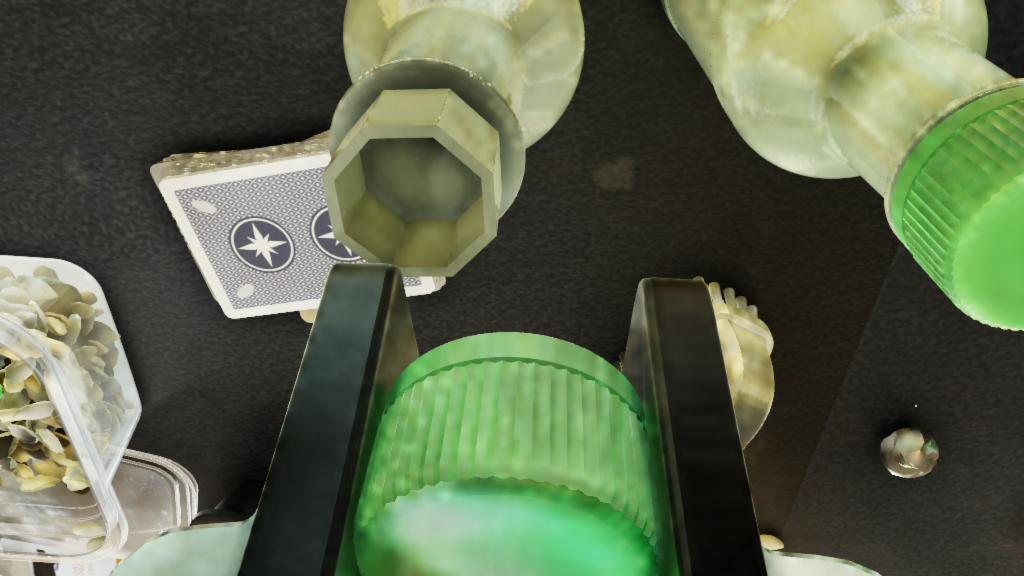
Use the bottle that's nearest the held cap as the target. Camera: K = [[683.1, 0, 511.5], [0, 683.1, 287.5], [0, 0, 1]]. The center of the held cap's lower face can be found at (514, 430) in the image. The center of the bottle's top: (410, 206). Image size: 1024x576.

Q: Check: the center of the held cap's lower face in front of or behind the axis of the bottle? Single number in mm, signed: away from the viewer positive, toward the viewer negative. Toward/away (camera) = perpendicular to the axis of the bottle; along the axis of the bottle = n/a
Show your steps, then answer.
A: Leading end at (514, 430), bottle at (410, 206)
Gap along the axis ≈ 22.5 mm
Pushed straight on, it lands at (520, 299)
Its miss has a component of 72.7 px away from the viewer
Scale that way ≈ 6.92 px/mm
Offset = 72.7 / 6.92 = 10.5 mm
=> 10.5
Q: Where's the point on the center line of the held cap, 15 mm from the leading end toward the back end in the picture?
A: (505, 569)
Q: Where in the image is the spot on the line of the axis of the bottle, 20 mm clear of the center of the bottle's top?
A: (376, 308)
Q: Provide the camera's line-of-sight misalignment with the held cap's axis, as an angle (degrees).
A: 49°
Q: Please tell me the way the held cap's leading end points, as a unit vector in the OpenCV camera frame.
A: [0.05, -0.60, 0.80]
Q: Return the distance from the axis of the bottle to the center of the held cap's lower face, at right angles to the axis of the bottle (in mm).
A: 18.3 mm
